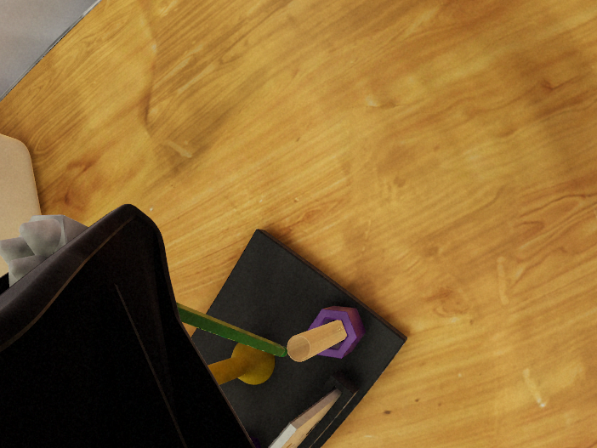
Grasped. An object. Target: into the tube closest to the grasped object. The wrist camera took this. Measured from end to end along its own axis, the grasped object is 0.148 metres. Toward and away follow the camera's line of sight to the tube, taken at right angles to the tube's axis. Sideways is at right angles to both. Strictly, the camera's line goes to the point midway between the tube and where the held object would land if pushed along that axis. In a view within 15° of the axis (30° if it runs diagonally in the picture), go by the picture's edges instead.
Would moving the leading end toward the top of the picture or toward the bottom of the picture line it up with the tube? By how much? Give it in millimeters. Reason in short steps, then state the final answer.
Leading end at (284, 352), tube at (299, 348)
Gap along the axis ≈ 14.5 mm
Pushed straight in, it lands at (295, 347)
Its miss has a component of 1.9 px toward the top of the picture
Scale that way ≈ 2.15 px/mm
Offset = 1.9 / 2.15 = 0.9 mm
Final answer: 0.9 mm down
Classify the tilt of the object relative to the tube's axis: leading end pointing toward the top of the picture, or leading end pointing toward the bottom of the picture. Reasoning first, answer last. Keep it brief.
Leading end at (284, 352)
50 mm back along its center line: (233, 333)
If it were straight, that would be at (231, 373)
The difference has a component of 36.7 px toward the top of the picture
At about 2.82 px/mm, that's 36.7 / 2.82 = 13.0 mm
Its tail end leans asin(13.0 / 50) = 15° that way, so its leading end points toward the bottom of the picture
Final answer: Down
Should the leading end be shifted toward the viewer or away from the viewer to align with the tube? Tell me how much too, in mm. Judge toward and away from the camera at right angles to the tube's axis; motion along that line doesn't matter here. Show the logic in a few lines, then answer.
Leading end at (284, 352), tube at (299, 348)
Gap along the axis ≈ 14.5 mm
Pushed straight in, it lands at (295, 347)
Its miss has a component of 2.8 px away from the viewer
Scale that way ≈ 2.0 px/mm
Offset = 2.8 / 2.0 = 1.4 mm
Final answer: 1.4 mm toward
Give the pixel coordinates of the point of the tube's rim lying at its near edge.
(309, 344)
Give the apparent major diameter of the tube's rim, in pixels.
23
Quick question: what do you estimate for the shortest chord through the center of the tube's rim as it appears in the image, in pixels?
21
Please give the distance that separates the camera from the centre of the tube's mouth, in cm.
23.4 cm
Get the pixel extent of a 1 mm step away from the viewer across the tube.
2.0
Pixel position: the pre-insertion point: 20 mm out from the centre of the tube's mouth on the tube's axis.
(283, 355)
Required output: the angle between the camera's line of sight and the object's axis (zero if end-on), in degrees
23
